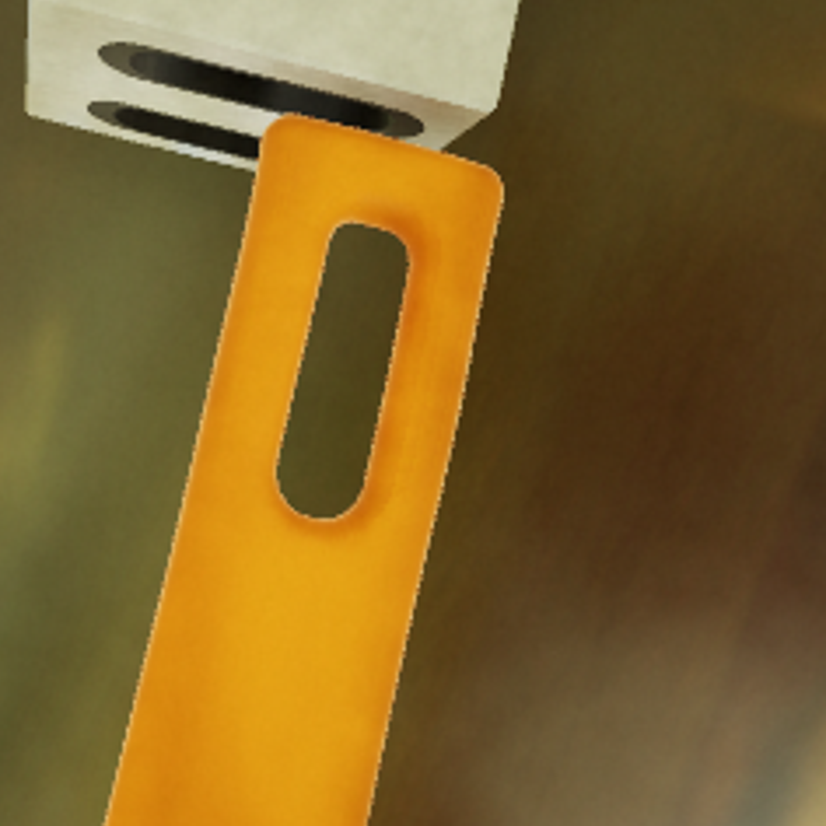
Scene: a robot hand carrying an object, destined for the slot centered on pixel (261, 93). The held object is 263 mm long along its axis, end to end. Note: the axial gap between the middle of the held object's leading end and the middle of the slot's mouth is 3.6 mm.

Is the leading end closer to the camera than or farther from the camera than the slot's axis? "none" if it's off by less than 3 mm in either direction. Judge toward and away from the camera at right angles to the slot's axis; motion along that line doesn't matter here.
closer
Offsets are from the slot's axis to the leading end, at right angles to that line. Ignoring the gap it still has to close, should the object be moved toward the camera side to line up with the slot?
No
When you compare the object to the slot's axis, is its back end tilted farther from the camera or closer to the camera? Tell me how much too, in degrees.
closer, 8°
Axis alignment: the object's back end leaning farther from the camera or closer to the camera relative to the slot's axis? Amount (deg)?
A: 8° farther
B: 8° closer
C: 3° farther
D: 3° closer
B
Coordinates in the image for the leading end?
(388, 140)
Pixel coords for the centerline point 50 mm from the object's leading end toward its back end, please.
(263, 723)
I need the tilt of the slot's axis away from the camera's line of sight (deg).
76°
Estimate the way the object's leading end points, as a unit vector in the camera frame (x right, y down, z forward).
[0.22, -0.95, 0.23]
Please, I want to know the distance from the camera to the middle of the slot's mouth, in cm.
15.4 cm
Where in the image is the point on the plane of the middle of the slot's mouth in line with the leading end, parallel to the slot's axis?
(397, 99)
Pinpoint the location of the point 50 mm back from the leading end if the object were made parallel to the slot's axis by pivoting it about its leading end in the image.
(262, 718)
